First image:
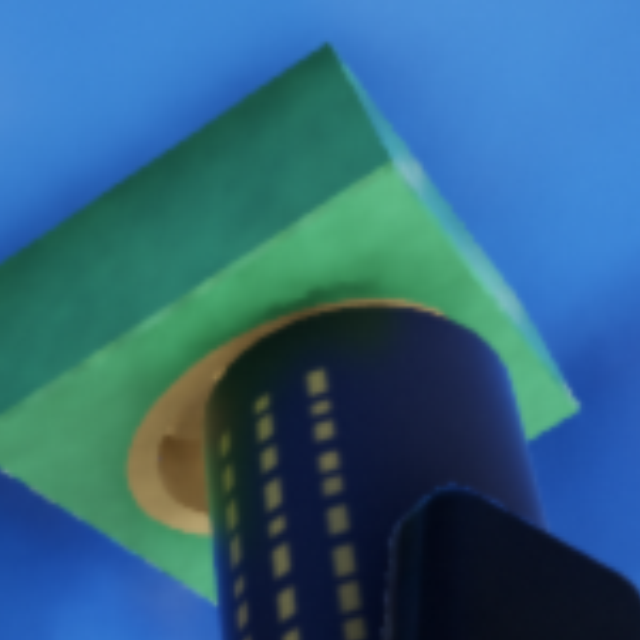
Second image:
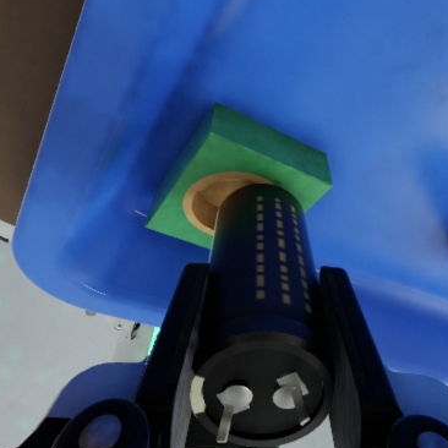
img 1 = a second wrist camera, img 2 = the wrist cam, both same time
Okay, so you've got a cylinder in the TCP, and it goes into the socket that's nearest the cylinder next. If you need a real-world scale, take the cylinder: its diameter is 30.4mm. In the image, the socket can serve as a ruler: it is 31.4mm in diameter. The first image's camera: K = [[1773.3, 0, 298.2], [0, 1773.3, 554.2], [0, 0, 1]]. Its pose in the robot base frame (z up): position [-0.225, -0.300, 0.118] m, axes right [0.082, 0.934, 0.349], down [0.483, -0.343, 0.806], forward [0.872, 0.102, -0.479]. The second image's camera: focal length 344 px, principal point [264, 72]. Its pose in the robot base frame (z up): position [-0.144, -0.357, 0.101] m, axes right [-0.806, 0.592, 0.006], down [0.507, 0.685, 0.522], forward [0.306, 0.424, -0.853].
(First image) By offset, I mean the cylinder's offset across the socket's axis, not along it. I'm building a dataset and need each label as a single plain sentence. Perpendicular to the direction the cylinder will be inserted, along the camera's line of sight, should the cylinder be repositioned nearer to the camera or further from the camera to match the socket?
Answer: It should be repositioned further from the camera.
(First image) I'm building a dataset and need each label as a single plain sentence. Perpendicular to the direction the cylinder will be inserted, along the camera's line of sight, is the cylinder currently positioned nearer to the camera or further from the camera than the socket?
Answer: It is positioned nearer to the camera.
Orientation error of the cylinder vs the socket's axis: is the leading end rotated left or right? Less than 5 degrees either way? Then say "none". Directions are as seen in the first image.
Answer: Right
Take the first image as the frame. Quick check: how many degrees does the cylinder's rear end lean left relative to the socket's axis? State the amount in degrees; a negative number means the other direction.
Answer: 11.4
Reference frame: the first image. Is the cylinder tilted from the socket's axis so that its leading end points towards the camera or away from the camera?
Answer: Away
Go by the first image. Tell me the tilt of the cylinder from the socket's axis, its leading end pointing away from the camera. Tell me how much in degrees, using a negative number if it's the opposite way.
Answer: 13.2
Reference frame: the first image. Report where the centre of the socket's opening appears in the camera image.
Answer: [302, 425]
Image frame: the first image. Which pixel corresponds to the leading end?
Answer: [357, 416]
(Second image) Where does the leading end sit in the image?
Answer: [260, 221]
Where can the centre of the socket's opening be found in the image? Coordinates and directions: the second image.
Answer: [235, 208]
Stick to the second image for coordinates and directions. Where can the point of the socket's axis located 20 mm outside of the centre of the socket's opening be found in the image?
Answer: [230, 263]
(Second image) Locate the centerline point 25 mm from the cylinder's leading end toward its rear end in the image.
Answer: [261, 282]
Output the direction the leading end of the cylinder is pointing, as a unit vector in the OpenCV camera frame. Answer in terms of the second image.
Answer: [-0.02, -0.24, 0.97]
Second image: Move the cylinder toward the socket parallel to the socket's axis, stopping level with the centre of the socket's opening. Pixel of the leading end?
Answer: [260, 204]
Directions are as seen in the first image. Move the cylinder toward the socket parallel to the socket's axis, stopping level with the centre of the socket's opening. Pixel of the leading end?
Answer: [332, 364]
